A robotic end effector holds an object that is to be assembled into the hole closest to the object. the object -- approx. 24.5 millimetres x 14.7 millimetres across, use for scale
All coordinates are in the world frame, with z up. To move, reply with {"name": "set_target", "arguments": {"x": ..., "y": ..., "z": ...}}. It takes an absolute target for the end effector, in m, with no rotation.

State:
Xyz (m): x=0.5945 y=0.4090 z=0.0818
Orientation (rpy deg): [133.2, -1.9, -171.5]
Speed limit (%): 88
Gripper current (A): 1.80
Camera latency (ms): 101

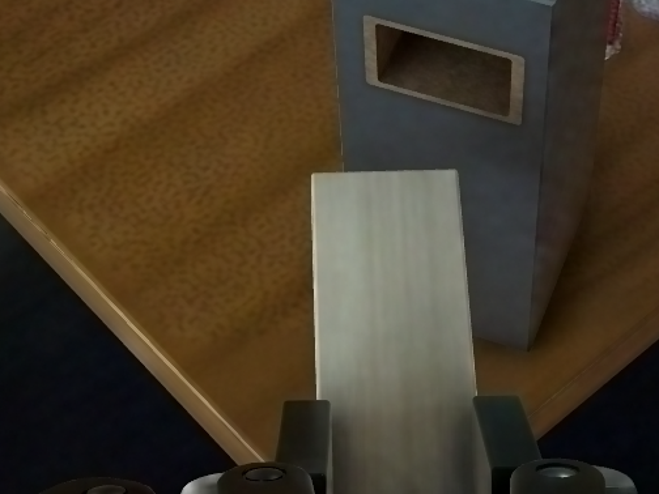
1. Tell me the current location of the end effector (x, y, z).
x=0.5945 y=0.4090 z=0.0818
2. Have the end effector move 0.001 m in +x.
{"name": "set_target", "arguments": {"x": 0.5955, "y": 0.4090, "z": 0.0818}}
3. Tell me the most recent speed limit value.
88%
